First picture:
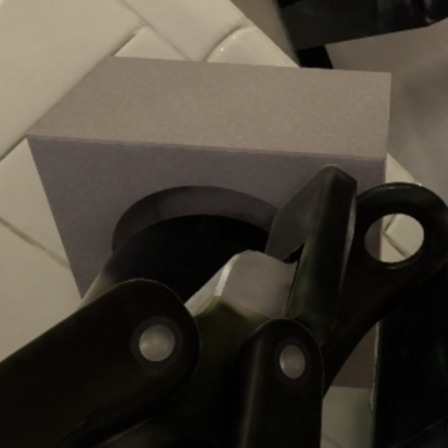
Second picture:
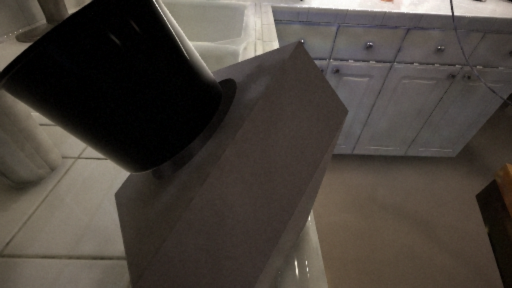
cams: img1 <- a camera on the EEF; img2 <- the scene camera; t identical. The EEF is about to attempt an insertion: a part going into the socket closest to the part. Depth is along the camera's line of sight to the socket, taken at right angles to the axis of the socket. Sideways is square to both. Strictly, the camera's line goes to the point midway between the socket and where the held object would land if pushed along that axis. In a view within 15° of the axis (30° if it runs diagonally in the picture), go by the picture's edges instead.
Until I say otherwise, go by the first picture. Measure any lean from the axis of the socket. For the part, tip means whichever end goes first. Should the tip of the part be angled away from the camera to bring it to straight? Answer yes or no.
no
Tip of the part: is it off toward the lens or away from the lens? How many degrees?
Away from the lens, 10°
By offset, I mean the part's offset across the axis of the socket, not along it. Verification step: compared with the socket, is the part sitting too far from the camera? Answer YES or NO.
YES
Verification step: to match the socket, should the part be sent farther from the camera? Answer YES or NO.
NO
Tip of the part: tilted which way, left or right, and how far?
3° to the left
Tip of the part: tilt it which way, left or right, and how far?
3° to the right
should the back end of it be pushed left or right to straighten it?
left
